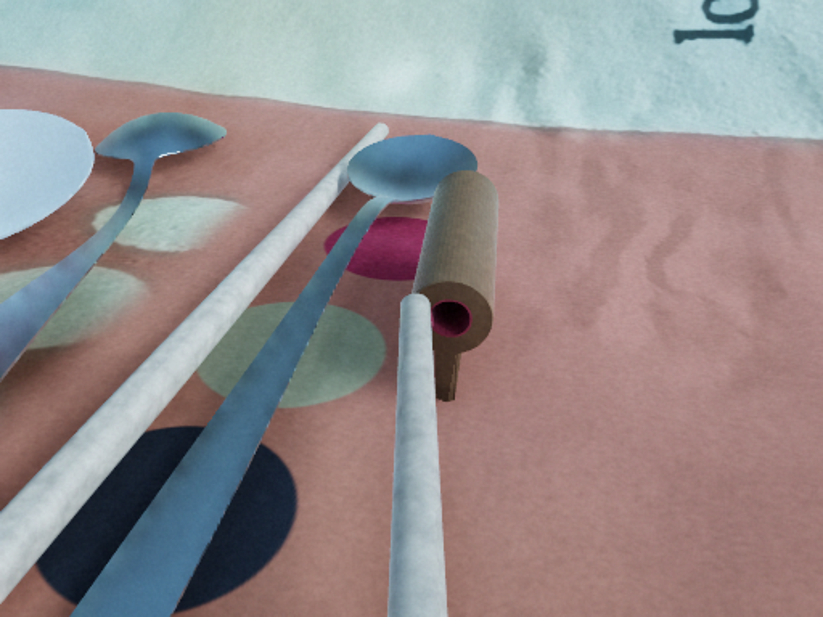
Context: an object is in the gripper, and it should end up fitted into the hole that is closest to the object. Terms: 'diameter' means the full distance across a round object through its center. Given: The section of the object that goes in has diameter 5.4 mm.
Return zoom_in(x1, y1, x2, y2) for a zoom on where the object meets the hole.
zoom_in(310, 180, 530, 400)
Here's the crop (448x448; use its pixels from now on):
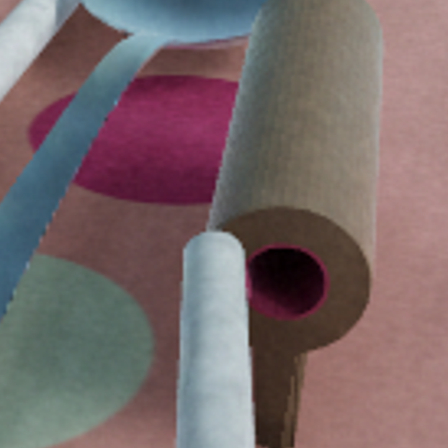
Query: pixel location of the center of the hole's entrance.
x=284, y=282
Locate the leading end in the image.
x=213, y=249
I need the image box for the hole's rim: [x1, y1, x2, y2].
[244, 247, 325, 316]
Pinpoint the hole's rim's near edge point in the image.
x=291, y=247
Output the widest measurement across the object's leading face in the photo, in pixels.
60
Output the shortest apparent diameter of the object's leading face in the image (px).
50
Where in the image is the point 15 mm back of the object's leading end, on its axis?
x=214, y=368
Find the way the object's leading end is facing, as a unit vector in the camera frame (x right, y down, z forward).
[0.00, -0.55, 0.83]
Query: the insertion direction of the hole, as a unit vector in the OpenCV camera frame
[0.11, -0.51, 0.85]
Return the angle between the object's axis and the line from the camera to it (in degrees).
33.3
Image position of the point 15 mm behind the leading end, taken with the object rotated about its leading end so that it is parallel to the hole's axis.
x=190, y=359
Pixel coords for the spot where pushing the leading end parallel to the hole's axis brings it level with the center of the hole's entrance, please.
x=219, y=222
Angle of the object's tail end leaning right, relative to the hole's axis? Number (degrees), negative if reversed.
+6.7
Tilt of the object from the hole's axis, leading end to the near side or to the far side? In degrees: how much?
1.8° to the near side
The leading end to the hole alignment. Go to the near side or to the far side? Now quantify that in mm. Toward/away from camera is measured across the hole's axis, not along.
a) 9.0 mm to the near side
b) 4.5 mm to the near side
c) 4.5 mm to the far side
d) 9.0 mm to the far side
c
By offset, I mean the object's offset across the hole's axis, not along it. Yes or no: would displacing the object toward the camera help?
No
